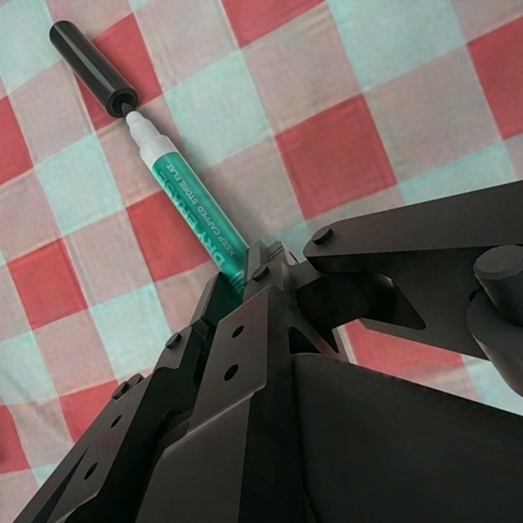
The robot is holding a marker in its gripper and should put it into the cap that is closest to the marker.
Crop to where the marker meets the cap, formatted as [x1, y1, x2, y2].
[70, 70, 170, 170]
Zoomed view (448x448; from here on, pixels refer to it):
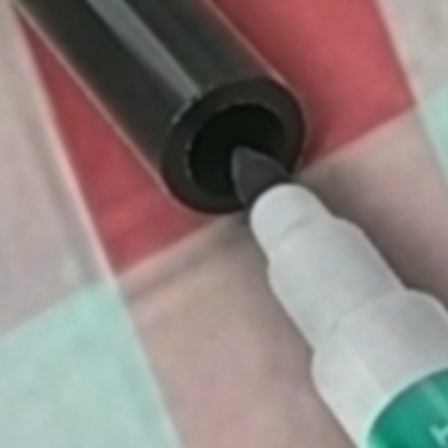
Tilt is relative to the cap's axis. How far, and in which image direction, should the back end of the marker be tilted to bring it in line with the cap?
4° to the right
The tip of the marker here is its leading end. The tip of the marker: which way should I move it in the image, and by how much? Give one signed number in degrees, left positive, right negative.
4°
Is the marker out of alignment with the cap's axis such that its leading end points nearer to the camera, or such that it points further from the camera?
Further
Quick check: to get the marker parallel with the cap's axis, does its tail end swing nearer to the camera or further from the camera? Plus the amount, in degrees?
4° further
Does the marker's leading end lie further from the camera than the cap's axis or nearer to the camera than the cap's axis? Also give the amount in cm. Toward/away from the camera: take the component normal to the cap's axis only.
0.18 cm nearer
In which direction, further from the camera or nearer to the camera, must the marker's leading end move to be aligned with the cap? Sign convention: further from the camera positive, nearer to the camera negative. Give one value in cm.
+0.18
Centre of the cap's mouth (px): x=237, y=151
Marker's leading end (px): x=239, y=152
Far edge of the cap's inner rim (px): x=263, y=181
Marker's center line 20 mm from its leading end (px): x=345, y=299
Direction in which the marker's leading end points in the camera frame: [-0.59, -0.80, 0.14]
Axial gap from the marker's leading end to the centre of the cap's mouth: 0.17 cm
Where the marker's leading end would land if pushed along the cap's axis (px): x=229, y=140
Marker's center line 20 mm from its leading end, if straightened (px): x=363, y=297
